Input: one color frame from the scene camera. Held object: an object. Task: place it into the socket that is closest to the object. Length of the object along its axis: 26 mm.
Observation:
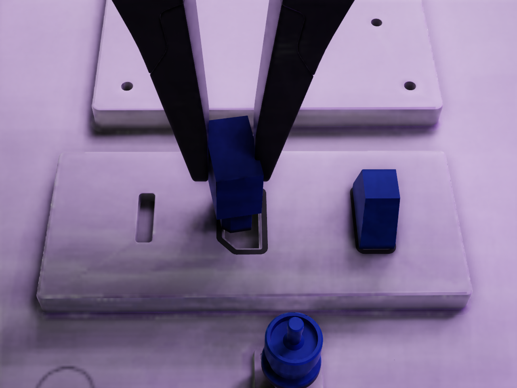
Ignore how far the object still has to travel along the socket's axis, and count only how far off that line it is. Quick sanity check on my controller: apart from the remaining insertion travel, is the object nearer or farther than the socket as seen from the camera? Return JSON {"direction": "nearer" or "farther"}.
{"direction": "farther"}
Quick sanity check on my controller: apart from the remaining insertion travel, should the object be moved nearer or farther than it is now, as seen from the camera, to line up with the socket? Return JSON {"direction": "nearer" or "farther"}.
{"direction": "nearer"}
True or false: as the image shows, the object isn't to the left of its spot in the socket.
False
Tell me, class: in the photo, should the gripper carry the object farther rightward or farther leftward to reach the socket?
It should carry it farther rightward.
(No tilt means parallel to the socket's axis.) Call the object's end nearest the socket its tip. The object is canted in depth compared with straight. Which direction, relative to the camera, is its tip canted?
Toward the camera
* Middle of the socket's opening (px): (241, 219)
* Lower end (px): (231, 208)
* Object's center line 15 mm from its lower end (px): (232, 174)
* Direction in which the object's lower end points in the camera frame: [-0.03, 0.62, 0.78]
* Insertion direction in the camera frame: [-0.02, 0.58, 0.81]
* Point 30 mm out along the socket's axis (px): (241, 153)
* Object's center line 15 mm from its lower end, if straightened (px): (231, 177)
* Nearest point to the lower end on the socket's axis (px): (241, 217)
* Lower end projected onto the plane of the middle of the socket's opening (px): (231, 210)
